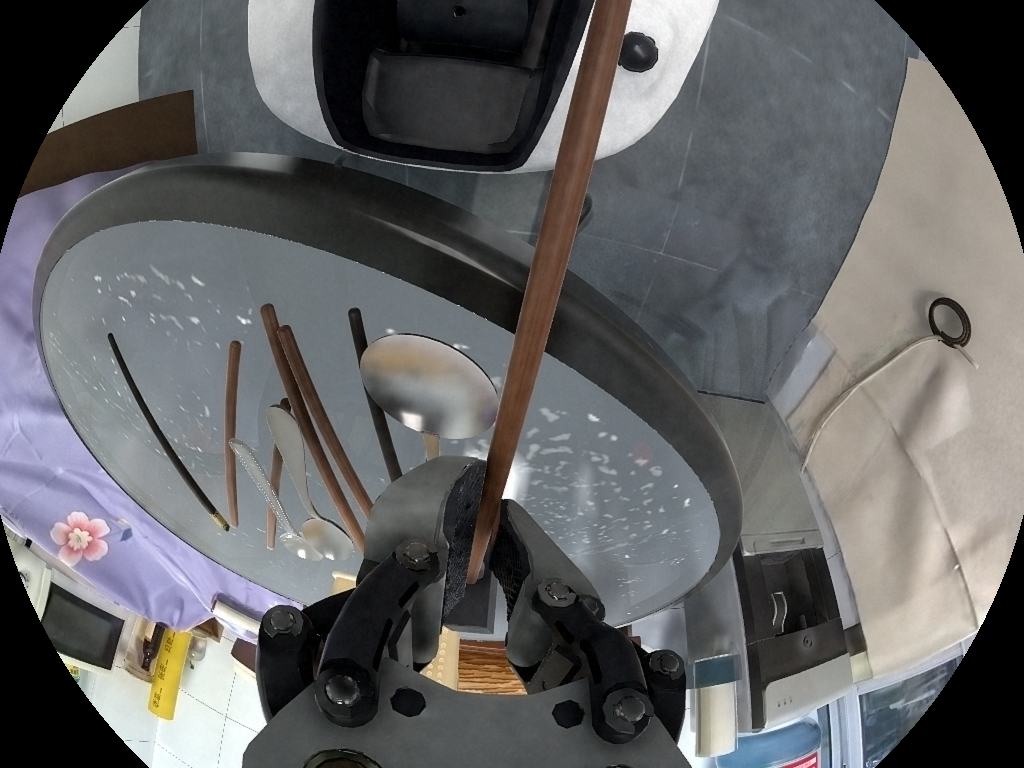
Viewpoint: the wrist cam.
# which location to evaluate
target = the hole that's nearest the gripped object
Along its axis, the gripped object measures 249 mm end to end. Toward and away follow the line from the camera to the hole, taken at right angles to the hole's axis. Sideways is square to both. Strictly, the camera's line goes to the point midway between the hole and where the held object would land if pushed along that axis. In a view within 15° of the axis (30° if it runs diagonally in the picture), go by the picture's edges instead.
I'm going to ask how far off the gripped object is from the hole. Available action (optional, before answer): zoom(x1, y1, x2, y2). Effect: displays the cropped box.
zoom(400, 520, 500, 620)
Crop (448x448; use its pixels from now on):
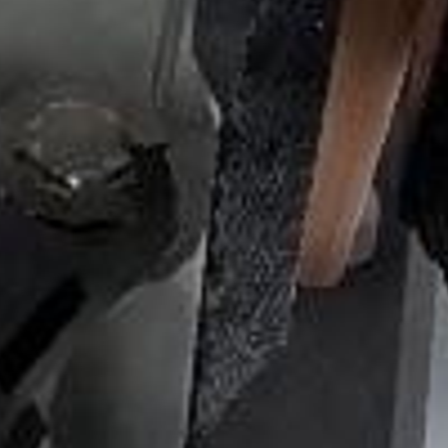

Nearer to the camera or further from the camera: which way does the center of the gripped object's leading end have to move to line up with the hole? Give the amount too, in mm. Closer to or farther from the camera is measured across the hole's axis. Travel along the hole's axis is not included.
3.7 mm further

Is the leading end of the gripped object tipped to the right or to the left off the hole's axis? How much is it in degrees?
16 degrees left

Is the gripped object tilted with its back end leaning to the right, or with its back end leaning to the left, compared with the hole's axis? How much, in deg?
16 degrees right

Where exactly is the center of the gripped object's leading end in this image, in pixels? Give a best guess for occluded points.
(309, 257)

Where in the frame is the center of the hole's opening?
(332, 222)

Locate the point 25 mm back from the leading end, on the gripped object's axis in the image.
(333, 168)

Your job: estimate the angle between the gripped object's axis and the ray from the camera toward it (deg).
21

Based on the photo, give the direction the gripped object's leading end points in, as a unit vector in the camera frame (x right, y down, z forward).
[-0.18, 0.77, 0.61]

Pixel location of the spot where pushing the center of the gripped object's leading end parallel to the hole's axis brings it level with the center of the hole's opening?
(315, 266)

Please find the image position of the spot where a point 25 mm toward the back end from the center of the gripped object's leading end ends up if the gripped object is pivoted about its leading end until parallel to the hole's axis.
(258, 181)
